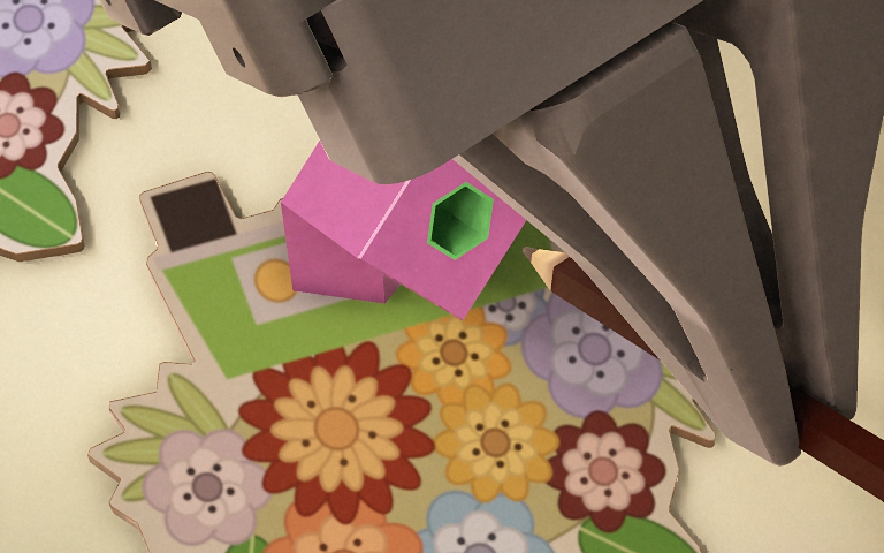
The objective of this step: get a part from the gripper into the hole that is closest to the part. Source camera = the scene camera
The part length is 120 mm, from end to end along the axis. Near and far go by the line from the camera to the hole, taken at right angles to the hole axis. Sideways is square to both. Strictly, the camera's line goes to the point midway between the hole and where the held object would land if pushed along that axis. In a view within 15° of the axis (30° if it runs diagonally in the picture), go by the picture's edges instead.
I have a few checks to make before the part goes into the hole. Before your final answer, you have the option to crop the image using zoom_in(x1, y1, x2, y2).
zoom_in(310, 20, 630, 340)
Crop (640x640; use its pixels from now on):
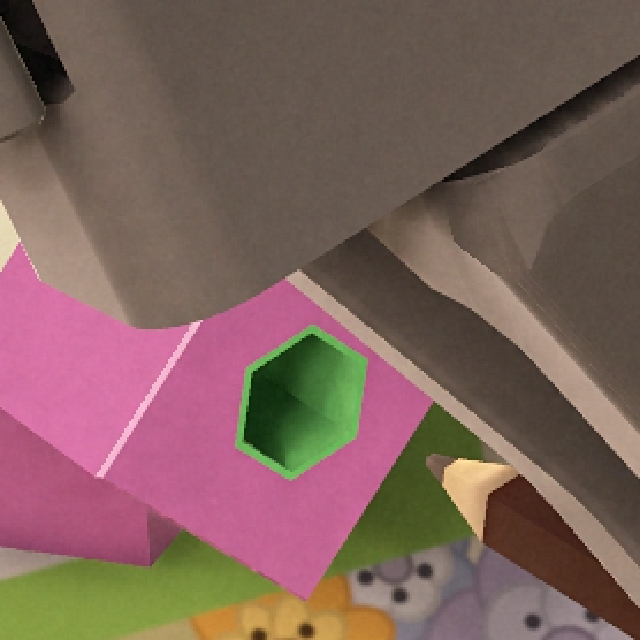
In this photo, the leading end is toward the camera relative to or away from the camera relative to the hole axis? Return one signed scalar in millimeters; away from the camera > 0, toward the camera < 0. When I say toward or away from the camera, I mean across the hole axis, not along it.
-4.4
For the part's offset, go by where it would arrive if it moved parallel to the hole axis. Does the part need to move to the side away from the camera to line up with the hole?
Yes
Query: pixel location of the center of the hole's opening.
(301, 402)
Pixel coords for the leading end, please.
(429, 458)
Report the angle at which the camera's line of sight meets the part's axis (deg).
34.7°
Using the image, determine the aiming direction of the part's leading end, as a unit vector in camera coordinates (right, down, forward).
[-0.46, -0.31, 0.83]
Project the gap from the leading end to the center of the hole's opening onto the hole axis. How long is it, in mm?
25.2 mm
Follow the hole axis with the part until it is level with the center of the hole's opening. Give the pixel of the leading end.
(276, 359)
